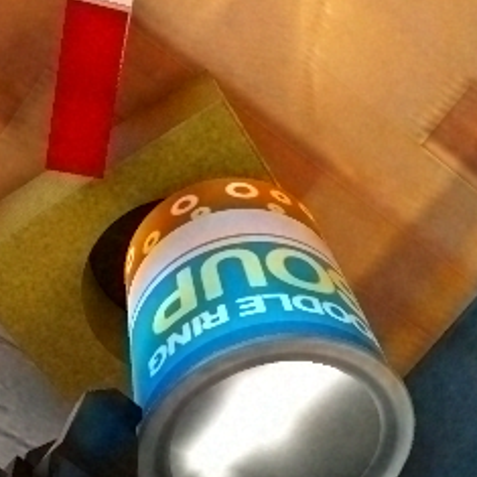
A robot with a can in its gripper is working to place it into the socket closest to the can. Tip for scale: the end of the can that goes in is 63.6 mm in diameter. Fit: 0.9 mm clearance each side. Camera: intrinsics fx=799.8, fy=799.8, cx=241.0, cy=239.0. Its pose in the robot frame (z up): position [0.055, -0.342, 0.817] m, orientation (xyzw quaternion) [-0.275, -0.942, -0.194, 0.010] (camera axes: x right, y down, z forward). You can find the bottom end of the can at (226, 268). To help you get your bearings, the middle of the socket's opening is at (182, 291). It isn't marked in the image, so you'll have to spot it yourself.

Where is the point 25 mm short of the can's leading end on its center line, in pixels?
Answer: (239, 313)
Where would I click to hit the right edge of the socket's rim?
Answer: (279, 271)
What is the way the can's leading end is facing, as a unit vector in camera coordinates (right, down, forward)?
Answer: [-0.16, -0.49, 0.85]
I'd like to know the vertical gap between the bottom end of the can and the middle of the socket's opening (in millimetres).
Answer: 7.9
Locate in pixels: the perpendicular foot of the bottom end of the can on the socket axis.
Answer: (183, 301)
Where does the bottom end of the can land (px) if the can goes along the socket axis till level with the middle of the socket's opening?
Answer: (223, 258)
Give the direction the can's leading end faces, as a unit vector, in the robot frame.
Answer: [-0.04, -0.15, -0.99]
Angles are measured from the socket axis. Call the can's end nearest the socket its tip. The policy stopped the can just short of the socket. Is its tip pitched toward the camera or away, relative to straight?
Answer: Its tip is pitched toward the camera.
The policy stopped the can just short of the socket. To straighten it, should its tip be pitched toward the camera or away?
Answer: Its tip should be pitched away from the camera.
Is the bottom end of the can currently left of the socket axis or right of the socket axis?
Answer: right
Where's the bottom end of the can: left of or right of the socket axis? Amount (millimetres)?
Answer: 15.3 mm right
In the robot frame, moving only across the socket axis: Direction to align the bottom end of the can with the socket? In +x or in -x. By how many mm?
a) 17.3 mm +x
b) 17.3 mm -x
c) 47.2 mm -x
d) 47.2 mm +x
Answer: a
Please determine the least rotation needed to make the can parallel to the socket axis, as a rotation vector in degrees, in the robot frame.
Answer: [9, -2, 0]
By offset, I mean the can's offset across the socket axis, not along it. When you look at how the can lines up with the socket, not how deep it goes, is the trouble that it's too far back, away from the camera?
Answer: No
